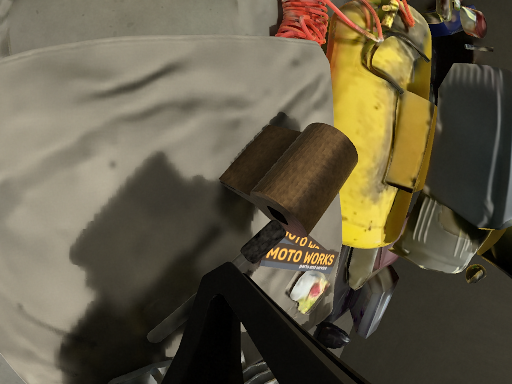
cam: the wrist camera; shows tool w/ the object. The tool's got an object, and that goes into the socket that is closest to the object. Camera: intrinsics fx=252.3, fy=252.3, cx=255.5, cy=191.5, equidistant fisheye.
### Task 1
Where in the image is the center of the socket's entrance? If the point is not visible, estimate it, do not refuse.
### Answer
[277, 215]

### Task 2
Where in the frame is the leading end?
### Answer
[281, 225]

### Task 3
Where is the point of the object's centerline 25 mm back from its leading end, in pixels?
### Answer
[237, 266]

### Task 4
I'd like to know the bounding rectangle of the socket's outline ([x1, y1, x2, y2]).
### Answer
[267, 205, 288, 225]

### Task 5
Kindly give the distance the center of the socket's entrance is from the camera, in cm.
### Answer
11.5 cm

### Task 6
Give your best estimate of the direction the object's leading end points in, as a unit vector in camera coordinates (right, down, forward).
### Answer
[0.73, -0.67, 0.11]

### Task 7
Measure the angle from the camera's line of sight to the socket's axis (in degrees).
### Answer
75

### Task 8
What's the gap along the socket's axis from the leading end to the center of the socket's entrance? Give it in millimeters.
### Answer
4.9 mm

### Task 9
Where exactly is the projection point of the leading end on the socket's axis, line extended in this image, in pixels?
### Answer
[271, 223]

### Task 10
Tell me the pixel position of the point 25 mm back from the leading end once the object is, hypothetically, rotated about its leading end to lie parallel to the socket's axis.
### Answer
[243, 273]

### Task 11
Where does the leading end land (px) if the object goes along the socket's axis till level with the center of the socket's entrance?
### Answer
[288, 216]

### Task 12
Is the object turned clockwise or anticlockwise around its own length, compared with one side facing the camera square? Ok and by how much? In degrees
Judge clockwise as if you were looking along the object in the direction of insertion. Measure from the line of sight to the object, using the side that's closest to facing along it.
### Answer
26° anticlockwise

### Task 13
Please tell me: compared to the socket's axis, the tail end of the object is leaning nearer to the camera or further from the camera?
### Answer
Further

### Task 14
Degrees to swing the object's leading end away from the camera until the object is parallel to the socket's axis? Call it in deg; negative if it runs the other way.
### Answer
8

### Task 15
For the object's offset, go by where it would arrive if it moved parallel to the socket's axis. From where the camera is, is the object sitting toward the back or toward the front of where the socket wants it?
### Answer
front

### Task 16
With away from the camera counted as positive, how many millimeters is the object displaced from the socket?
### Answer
-9.6 mm

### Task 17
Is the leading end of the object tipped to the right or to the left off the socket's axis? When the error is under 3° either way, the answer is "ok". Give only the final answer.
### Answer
Right

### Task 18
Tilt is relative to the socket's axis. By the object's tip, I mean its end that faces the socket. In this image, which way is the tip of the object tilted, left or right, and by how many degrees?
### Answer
Right, 8 degrees

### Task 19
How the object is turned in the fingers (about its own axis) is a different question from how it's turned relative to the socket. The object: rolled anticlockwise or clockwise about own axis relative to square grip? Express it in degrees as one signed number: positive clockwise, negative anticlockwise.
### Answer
18
